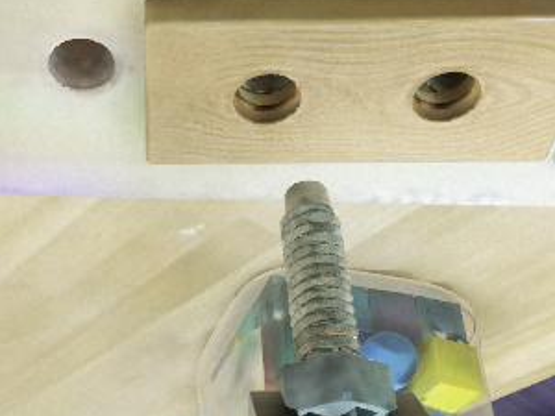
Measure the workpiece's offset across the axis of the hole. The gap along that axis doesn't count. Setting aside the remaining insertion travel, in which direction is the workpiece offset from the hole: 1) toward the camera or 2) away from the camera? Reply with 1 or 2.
2
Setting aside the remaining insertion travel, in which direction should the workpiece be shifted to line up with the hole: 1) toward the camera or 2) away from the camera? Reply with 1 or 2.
1
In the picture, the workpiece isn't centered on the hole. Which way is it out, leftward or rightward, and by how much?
Rightward, 5.7 mm
